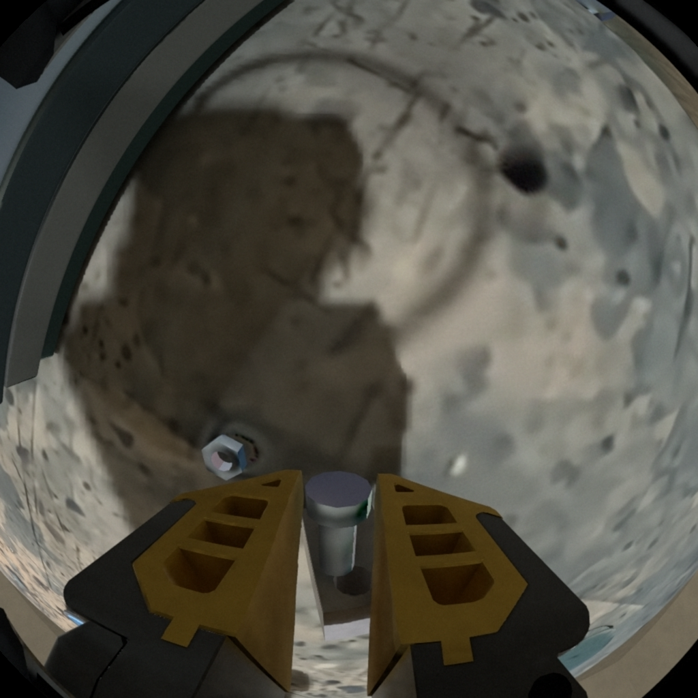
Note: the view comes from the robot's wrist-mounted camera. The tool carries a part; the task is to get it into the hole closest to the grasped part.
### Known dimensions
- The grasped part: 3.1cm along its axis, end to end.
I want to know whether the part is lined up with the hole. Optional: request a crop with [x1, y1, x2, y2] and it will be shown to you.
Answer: [220, 450, 400, 630]
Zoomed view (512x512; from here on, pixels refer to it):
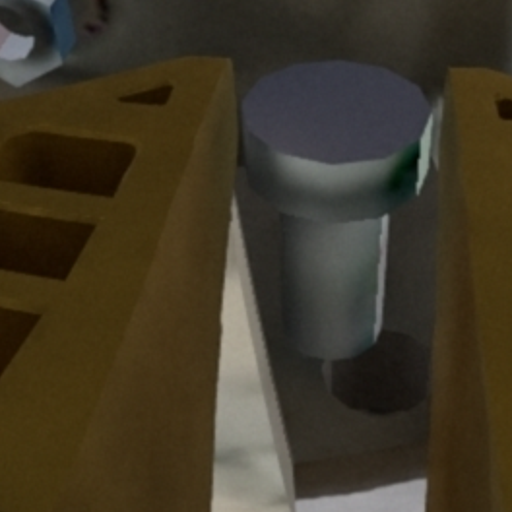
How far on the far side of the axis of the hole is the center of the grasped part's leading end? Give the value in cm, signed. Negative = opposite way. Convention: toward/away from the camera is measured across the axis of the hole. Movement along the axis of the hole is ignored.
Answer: 0.5
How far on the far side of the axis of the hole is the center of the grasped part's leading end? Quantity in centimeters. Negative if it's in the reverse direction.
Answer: 0.5
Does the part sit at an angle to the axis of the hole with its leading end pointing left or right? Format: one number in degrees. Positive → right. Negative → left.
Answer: -1.1
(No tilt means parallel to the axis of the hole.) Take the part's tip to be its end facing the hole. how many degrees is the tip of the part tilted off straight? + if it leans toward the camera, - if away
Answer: +2.3°
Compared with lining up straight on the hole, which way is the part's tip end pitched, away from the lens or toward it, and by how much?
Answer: Toward the lens, 2.3°
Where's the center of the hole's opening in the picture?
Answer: [380, 370]
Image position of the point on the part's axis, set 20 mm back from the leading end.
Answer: [334, 195]
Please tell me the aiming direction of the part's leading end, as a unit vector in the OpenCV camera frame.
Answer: [-0.04, 0.99, 0.16]
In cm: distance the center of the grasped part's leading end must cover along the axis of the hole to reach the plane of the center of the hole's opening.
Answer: 0.2 cm
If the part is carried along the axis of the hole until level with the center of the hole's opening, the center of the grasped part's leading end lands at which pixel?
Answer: [331, 336]
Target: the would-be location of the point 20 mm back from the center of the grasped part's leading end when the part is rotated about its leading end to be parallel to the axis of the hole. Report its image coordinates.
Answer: [330, 200]
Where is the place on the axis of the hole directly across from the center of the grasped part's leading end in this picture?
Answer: [381, 359]
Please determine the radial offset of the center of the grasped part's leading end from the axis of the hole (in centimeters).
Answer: 0.7
